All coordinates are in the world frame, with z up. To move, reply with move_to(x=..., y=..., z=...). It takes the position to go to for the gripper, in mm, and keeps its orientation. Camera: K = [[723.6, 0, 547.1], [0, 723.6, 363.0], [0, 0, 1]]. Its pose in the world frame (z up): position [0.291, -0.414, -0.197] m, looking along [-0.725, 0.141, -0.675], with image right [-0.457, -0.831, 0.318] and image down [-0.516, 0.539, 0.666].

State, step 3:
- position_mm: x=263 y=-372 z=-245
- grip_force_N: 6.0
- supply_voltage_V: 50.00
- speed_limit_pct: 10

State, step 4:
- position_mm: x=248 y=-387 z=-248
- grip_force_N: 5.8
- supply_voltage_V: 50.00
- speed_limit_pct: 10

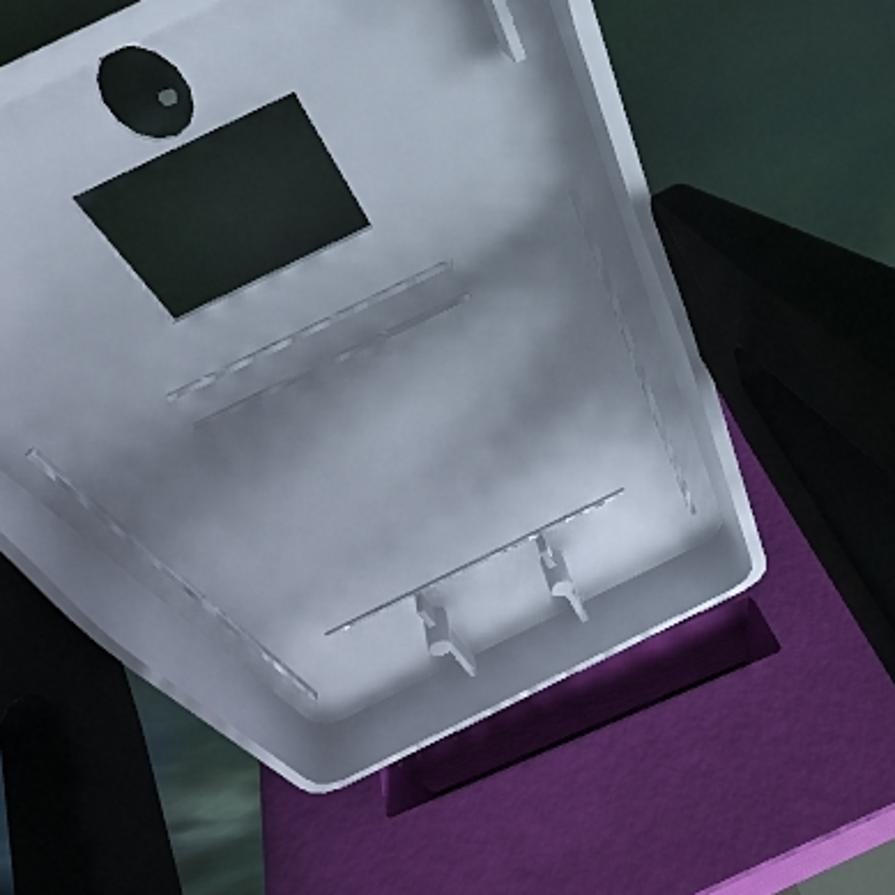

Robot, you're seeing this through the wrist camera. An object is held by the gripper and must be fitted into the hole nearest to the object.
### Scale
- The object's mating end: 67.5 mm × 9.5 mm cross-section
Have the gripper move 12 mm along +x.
move_to(x=260, y=-387, z=-248)

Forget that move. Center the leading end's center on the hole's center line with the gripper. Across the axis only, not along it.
move_to(x=247, y=-390, z=-249)

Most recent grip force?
5.8 N
